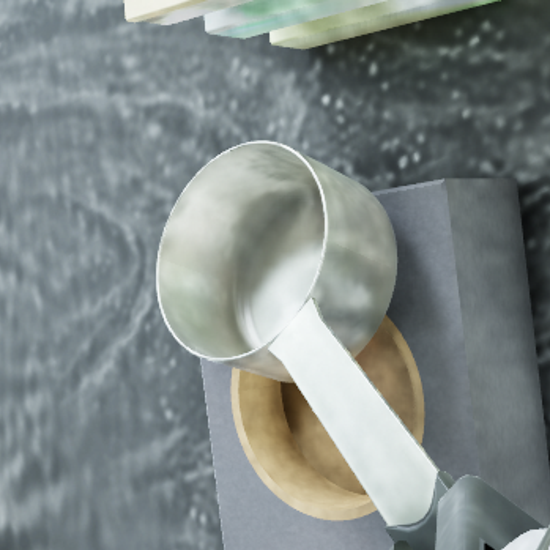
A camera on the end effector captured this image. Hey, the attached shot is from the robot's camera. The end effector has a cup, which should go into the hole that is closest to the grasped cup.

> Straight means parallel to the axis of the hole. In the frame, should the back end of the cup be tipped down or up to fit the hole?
down
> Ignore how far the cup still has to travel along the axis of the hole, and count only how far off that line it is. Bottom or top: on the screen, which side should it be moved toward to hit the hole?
bottom
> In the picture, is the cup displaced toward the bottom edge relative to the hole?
No
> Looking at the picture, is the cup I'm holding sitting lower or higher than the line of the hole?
higher
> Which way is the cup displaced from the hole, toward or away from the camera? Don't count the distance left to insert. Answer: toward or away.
toward
